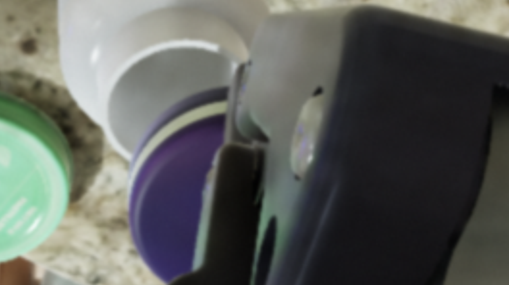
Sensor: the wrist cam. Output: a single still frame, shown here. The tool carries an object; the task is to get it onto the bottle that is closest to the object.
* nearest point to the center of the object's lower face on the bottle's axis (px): (194, 175)
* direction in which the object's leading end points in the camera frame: [-0.06, -0.45, 0.89]
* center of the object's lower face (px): (232, 178)
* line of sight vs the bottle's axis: 36 degrees
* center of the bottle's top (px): (180, 109)

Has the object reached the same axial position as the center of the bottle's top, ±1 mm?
no

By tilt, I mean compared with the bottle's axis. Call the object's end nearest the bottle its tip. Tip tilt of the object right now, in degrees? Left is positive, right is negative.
-2°

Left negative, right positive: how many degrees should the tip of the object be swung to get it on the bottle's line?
-2°
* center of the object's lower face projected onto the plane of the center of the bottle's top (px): (215, 112)

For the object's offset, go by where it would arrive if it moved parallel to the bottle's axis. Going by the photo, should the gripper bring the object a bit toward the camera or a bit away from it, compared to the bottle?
A bit toward the camera, 2.8 mm.

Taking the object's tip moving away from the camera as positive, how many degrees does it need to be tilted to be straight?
-8°

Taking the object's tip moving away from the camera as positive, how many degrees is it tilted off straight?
8°
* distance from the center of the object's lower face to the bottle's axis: 7.5 mm
